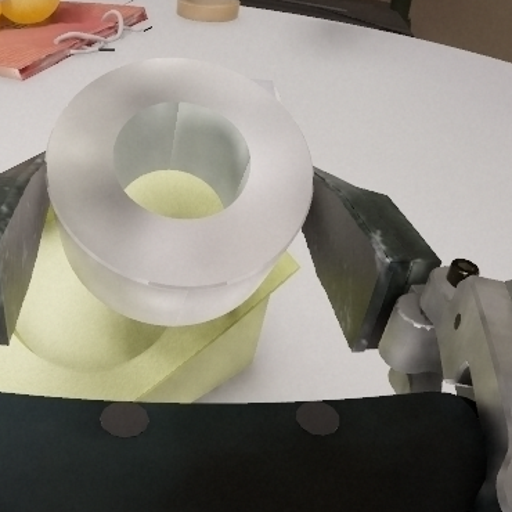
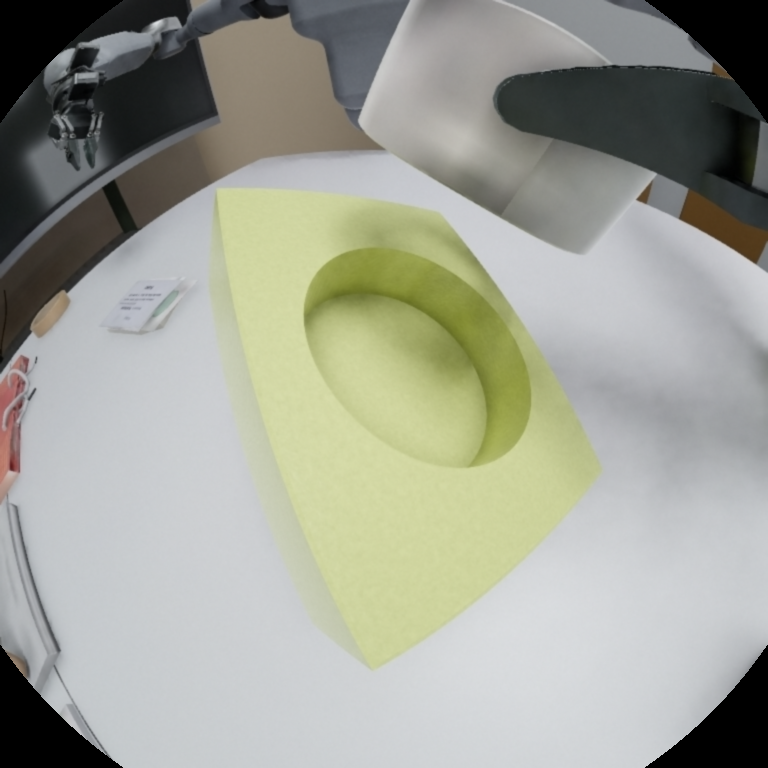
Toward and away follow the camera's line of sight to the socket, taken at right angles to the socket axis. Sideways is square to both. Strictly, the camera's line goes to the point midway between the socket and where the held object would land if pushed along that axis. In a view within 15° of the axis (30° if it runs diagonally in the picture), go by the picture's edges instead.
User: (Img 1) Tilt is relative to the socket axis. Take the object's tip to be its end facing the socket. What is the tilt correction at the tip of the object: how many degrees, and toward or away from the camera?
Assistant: 4.4° away from the camera
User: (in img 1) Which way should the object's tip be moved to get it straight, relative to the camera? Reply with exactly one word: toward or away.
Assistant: away
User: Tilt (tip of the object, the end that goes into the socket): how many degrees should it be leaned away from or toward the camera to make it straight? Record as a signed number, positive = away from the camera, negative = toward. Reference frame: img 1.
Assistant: 4.4°
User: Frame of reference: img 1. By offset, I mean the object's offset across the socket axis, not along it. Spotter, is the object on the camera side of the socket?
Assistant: No
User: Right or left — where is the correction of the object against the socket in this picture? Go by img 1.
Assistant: Left
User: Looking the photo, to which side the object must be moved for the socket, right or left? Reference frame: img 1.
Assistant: Left
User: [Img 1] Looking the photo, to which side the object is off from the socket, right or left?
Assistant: Right
